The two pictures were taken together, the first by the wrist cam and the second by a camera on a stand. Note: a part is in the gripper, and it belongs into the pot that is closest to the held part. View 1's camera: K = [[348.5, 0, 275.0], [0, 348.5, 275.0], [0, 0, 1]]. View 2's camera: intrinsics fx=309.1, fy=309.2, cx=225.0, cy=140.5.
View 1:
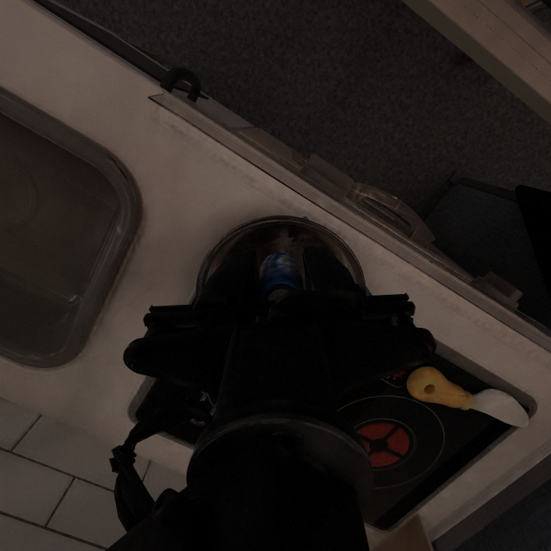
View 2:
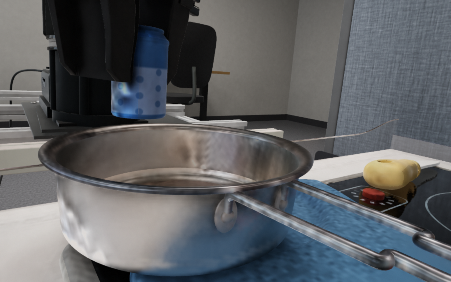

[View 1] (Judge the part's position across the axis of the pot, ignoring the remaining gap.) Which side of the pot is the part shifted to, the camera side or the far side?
The camera side, 21.5 mm.
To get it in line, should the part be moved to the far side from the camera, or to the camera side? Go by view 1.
To the far side from the camera, 21.5 mm.
